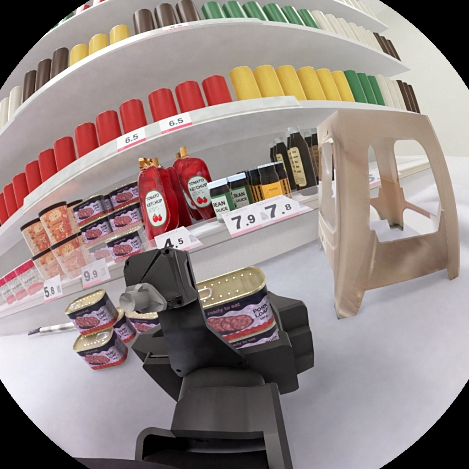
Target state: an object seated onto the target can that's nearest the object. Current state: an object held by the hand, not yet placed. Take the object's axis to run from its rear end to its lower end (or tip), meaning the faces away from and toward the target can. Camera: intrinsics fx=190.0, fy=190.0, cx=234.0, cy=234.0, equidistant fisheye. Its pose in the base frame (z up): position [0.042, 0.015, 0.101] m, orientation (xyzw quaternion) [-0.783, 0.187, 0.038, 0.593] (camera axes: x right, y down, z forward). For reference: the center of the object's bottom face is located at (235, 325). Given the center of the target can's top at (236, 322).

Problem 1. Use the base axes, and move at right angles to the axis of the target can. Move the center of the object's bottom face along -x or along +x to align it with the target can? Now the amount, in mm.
+x, 2 mm
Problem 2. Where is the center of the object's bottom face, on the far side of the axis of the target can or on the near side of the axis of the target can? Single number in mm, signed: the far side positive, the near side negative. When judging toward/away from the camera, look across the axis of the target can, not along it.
-6
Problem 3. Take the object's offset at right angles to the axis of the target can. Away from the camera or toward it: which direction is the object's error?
Toward the camera.
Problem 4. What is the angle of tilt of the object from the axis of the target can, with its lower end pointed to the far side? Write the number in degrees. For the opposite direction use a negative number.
-1.9
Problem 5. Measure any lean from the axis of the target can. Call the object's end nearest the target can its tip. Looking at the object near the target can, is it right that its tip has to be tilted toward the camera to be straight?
No
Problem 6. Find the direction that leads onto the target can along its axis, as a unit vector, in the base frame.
[0.00, 0.00, -1.00]
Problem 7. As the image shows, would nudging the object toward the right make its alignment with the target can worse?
No
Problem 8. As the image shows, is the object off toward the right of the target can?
No
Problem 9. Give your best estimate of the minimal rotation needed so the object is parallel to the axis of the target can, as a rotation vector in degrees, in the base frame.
[2, 1, 0]
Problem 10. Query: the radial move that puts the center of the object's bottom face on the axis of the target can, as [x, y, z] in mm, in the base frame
[2.4, 6.2, 0.0]
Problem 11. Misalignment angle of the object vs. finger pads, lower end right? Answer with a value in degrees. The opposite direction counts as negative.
0.6
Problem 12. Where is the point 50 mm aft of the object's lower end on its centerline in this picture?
(222, 293)
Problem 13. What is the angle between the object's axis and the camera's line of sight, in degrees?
48.8°
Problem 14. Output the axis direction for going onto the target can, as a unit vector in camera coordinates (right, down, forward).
[0.28, 0.91, 0.29]
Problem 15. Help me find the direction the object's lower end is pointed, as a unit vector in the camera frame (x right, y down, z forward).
[0.30, 0.92, 0.26]
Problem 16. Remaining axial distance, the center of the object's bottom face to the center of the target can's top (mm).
2 mm
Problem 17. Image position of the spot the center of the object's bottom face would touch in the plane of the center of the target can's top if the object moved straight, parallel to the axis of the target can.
(236, 326)
